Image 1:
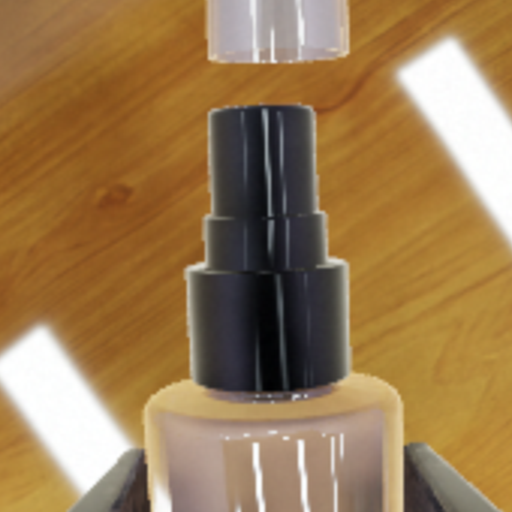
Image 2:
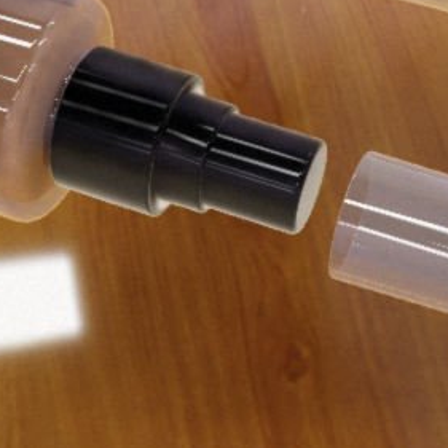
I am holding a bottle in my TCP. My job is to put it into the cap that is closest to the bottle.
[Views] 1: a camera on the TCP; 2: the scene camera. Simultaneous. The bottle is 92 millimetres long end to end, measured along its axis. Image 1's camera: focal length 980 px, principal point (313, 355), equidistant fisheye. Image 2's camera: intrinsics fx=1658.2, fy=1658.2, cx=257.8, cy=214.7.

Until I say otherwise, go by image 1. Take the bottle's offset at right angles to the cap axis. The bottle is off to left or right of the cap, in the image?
Left
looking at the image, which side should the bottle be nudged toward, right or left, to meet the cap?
right
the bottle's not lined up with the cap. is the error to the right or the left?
to the left
